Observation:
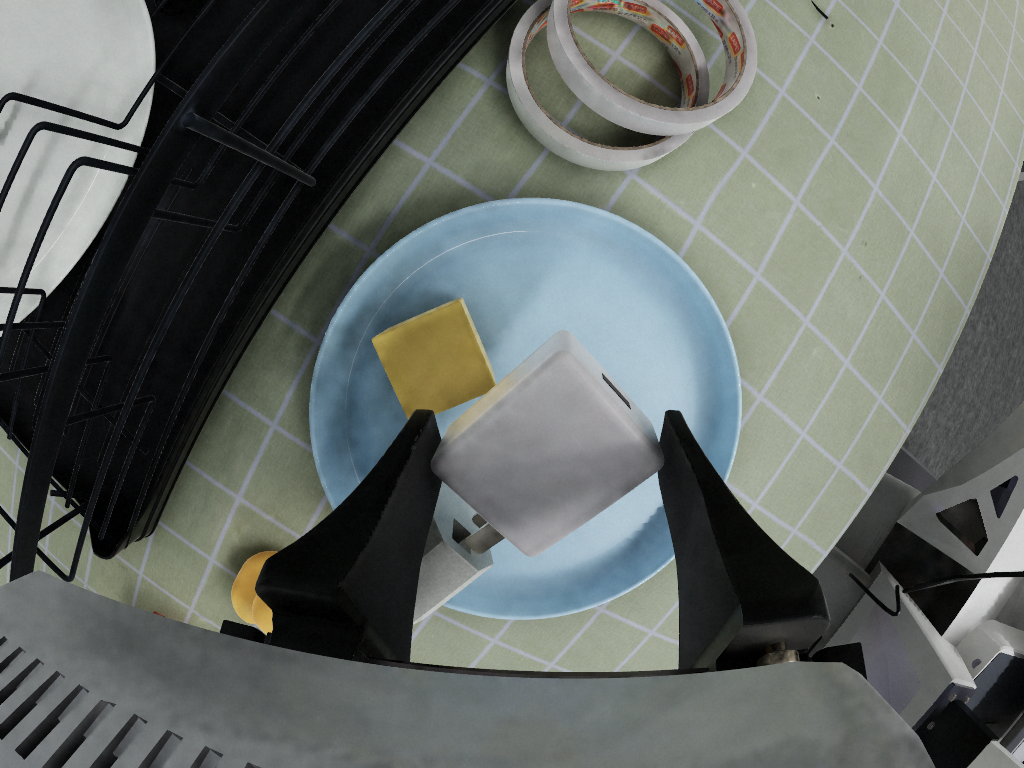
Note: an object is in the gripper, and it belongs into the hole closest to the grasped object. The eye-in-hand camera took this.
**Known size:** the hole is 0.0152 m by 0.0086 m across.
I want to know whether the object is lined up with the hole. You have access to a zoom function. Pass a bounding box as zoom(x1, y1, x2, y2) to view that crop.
zoom(400, 380, 610, 590)
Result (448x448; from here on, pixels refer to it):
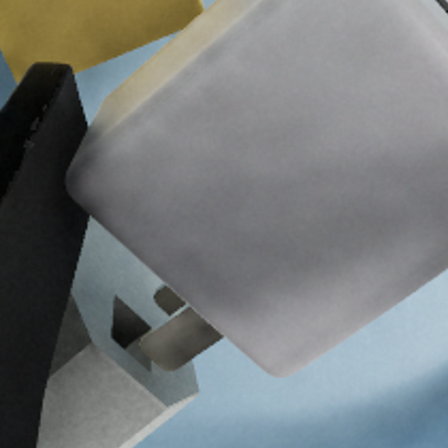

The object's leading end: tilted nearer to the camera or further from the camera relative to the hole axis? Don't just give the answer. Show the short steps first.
If it were straight, the object would be seen about 71° from end-on
It's seen about 58° from end-on
Its rear end leans 71 - 58 = 13° nearer to the camera, so its leading end points further from the camera
Answer: Further

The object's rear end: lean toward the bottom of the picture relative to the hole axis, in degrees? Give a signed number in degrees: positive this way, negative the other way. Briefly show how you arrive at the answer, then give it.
Leading end at (159, 333)
50 mm back along its center line: (410, 147)
If it were straight, that would be at (403, 121)
The difference has a component of 21.9 px toward the bottom of the picture
At about 6.95 px/mm, that's 21.9 / 6.95 = 3.2 mm
Its rear end leans asin(3.2 / 50) = 4° that way, so its leading end points toward the top of the picture
Answer: +4

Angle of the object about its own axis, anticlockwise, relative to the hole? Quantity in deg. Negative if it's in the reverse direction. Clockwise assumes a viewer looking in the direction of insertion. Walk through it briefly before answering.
Across its leading end, its midline runs from (142, 318) to (175, 347)
Matched to the hole, that would run from (142, 318) to (175, 347)
So it's rolled about 0°
Answer: 0

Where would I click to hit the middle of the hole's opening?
(132, 332)

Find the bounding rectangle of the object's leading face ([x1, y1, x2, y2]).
[134, 293, 181, 375]

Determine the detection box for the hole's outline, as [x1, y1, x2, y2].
[111, 293, 151, 372]

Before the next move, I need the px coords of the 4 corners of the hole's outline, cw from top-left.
(114, 293), (151, 326), (150, 372), (111, 337)

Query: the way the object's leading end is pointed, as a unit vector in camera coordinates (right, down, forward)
[-0.72, 0.62, 0.31]

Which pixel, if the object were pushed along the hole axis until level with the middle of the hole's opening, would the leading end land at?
(140, 348)

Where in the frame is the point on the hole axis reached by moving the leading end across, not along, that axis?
(150, 316)
